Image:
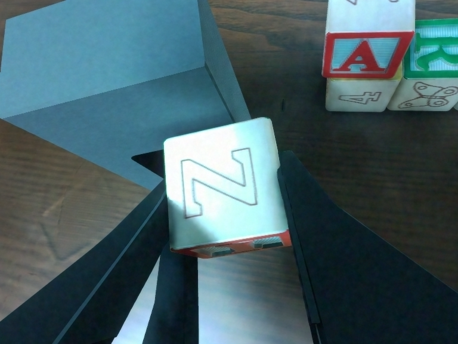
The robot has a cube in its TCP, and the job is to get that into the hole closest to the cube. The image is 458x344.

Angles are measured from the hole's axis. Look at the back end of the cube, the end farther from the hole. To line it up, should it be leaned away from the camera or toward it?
Away

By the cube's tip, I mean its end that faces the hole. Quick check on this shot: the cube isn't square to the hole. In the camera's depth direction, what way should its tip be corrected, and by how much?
Toward the camera, 3°

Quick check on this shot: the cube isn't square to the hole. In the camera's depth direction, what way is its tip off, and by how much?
Away from the camera, 3°

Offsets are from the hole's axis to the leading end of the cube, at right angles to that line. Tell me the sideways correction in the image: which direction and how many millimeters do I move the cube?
Left, 13.0 mm

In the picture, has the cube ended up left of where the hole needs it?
No

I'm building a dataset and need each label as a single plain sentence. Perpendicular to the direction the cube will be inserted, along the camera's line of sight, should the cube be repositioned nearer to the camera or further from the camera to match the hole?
It should be repositioned further from the camera.
